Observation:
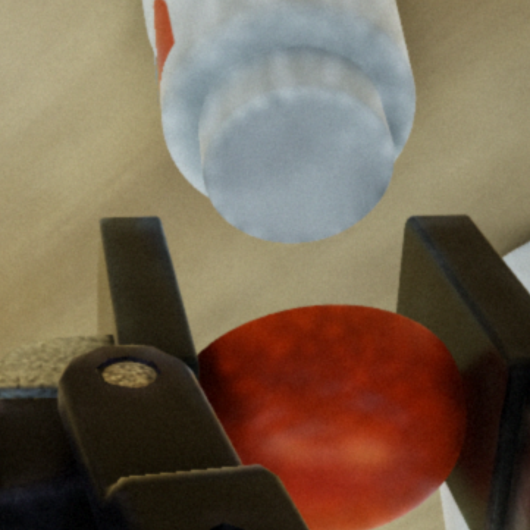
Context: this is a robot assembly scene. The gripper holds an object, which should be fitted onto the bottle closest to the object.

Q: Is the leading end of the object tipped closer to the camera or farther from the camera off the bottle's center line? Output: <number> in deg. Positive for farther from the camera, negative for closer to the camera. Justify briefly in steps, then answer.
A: If it were straight, the object would be seen about 44° from end-on
It's seen about 52° from end-on
Its back end leans 52 - 44 = 8° farther from the camera, so its leading end points closer to the camera
Answer: -8
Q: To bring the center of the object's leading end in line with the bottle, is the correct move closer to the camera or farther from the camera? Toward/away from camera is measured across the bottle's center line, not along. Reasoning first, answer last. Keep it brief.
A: Leading end at (312, 396), bottle at (298, 170)
Gap along the axis ≈ 27.4 mm
Pushed straight on, it lands at (286, 240)
Its miss has a component of 66.2 px farther from the camera
Scale that way ≈ 6.85 px/mm
Offset = 66.2 / 6.85 = 9.7 mm
Answer: Closer
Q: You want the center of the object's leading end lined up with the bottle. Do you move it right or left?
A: Right
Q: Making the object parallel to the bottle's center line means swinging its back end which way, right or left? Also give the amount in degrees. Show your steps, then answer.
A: Leading end at (312, 396)
10 mm back along its center line: (328, 475)
If it were straight, that would be at (324, 465)
The difference has a component of 2.1 px right
At about 10.24 px/mm, that's 2.1 / 10.24 = 0.2 mm
Its back end leans asin(0.2 / 10) = 1° that way, so its leading end points left
Answer: Left, 1°
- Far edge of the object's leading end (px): (327, 477)
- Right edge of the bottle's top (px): (396, 153)
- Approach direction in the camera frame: [0.05, -0.60, 0.80]
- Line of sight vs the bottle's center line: 35°
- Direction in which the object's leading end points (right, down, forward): [-0.01, -0.71, 0.71]
